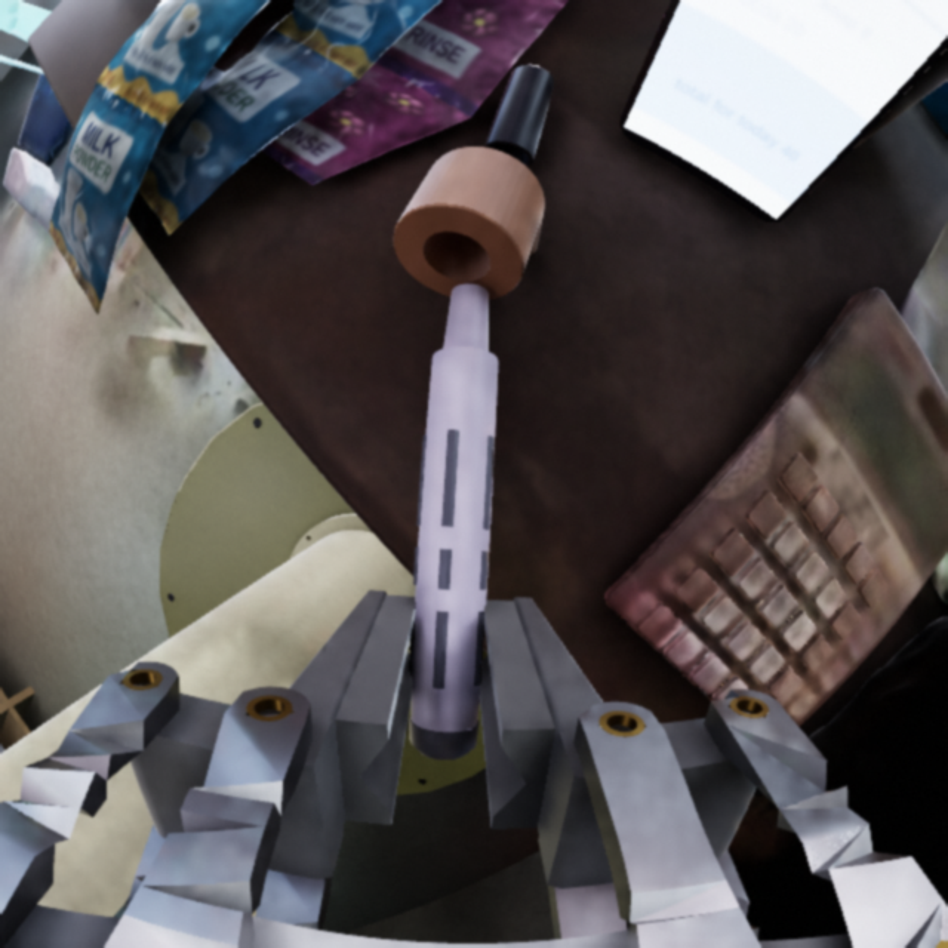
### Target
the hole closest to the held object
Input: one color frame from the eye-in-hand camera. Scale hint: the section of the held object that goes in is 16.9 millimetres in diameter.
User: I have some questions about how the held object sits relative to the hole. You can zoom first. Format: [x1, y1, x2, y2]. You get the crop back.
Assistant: [340, 160, 770, 590]
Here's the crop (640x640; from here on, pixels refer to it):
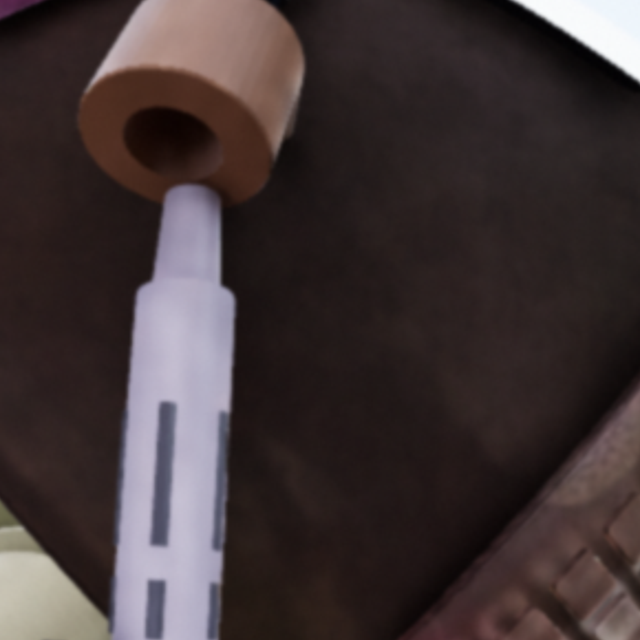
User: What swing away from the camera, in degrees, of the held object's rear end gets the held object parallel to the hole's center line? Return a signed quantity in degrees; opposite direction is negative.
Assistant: -6
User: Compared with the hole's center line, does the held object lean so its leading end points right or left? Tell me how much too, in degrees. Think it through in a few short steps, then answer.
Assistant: Leading end at (192, 198)
50 mm back along its center line: (174, 469)
If it were straight, that would be at (99, 444)
The difference has a component of 81.8 px right
At about 6.3 px/mm, that's 81.8 / 6.3 = 13.0 mm
Its rear end leans asin(13.0 / 50) = 15° that way, so its leading end points left
Answer: left, 15°
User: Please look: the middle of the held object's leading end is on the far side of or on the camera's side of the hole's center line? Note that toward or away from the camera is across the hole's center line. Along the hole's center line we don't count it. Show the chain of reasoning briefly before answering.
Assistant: Leading end at (192, 198), hole at (172, 145)
Gap along the axis ≈ 1.8 mm
Pushed straight in, it lands at (195, 191)
Its miss has a component of 34.3 px away from the camera
Scale that way ≈ 3.54 px/mm
Offset = 34.3 / 3.54 = 9.7 mm
Answer: far side
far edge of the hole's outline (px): (160, 175)
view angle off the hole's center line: 49°
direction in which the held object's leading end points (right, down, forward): [0.06, -0.99, 0.15]
